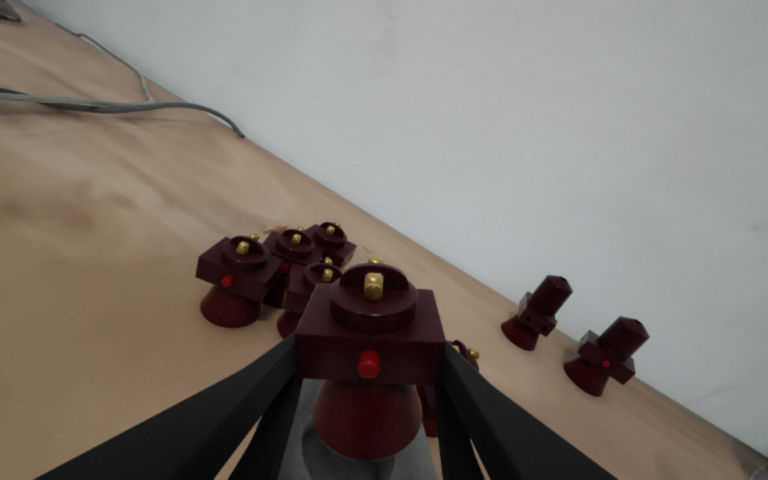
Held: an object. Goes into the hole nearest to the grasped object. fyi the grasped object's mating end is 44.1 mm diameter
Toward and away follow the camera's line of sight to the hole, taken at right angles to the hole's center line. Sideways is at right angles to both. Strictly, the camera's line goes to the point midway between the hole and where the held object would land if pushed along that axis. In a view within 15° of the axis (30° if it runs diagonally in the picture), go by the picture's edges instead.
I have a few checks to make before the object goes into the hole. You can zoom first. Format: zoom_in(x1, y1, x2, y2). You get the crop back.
zoom_in(150, 80, 550, 480)
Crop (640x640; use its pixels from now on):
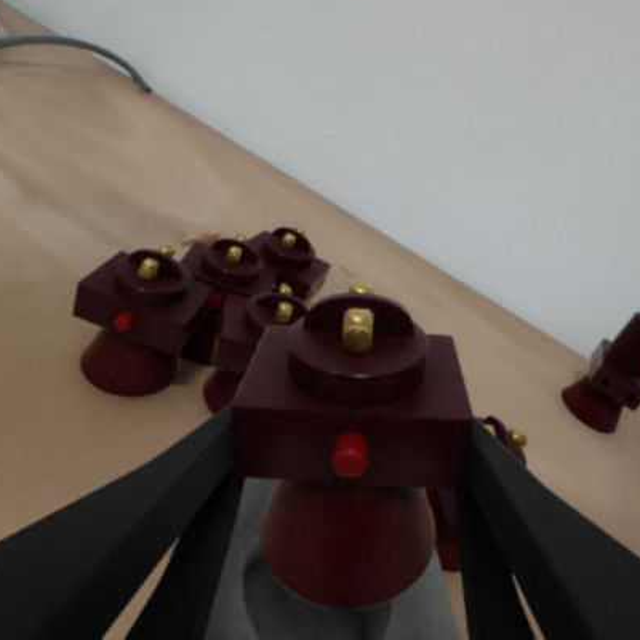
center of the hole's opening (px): (320, 581)
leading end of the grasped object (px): (348, 523)
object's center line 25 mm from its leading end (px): (352, 444)
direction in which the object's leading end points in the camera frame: [-0.06, 0.94, 0.35]
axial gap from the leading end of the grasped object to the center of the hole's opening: 34 mm
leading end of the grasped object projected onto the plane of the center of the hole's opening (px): (305, 596)
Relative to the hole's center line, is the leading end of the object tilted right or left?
right
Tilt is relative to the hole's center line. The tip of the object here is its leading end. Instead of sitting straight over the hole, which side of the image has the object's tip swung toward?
Right
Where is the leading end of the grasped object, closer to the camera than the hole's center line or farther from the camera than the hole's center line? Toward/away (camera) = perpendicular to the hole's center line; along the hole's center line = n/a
closer
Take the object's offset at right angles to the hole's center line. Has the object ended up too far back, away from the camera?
No
